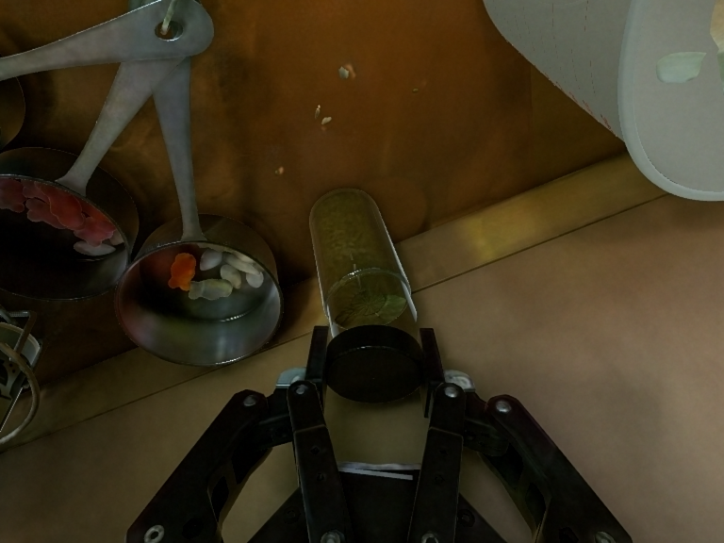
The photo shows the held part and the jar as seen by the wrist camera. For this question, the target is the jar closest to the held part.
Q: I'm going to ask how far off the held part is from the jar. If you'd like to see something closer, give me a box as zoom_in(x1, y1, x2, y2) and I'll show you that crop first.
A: zoom_in(260, 250, 450, 440)
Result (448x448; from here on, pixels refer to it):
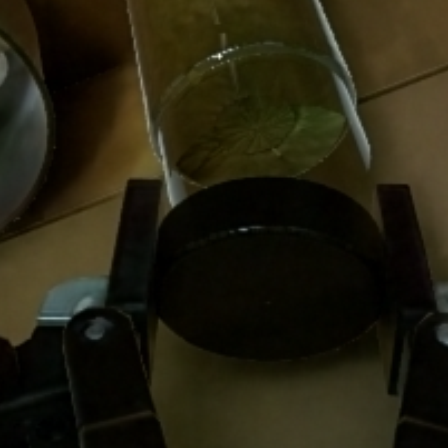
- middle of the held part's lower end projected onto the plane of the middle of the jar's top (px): [248, 175]
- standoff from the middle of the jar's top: 19.1 mm
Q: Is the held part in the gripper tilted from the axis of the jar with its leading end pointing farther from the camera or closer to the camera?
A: farther
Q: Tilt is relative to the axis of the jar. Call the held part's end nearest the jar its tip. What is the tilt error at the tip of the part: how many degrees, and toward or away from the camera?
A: 2° away from the camera
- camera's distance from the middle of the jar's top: 19.2 cm
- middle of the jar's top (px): [256, 129]
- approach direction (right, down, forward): [-0.19, -0.66, 0.72]
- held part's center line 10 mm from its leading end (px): [268, 291]
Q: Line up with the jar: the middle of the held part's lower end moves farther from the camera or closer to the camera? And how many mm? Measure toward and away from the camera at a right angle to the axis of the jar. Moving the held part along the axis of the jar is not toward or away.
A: closer, 13.6 mm
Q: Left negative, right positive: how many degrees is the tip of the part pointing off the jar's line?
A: 12°
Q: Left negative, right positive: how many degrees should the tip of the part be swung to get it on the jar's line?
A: -12°
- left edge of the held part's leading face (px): [158, 259]
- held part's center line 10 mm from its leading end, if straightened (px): [279, 290]
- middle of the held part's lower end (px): [268, 248]
